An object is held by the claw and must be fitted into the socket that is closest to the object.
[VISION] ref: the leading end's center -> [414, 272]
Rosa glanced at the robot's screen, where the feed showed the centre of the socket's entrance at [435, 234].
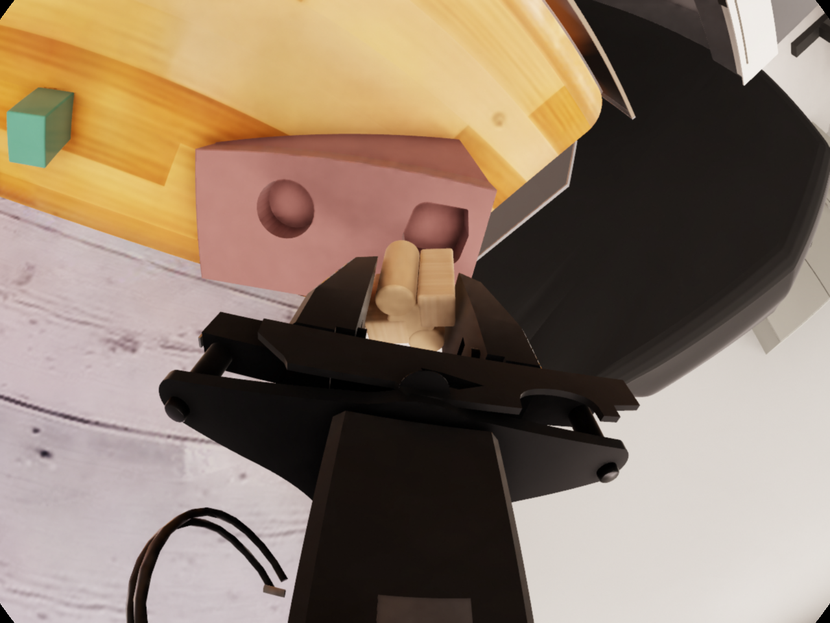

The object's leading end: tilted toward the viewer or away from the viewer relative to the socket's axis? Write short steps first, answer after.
Leading end at [414, 272]
20 mm back along its center line: [410, 309]
If it were straight, that would be at [414, 300]
The difference has a component of 9.0 px away from the viewer
At about 2.68 px/mm, that's 9.0 / 2.68 = 3.4 mm
Its rear end leans asin(3.4 / 20) = 10° that way, so its leading end points toward the viewer
Answer: toward

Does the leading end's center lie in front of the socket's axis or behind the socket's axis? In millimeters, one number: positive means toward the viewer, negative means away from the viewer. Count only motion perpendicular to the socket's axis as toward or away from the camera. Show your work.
Leading end at [414, 272], socket at [435, 234]
Gap along the axis ≈ 33.6 mm
Pushed straight in, it lands at [415, 240]
Its miss has a component of 4.8 px away from the viewer
Scale that way ≈ 2.07 px/mm
Offset = 4.8 / 2.07 = 2.3 mm
Answer: -2.3

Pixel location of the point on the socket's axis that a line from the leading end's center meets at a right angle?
[440, 265]
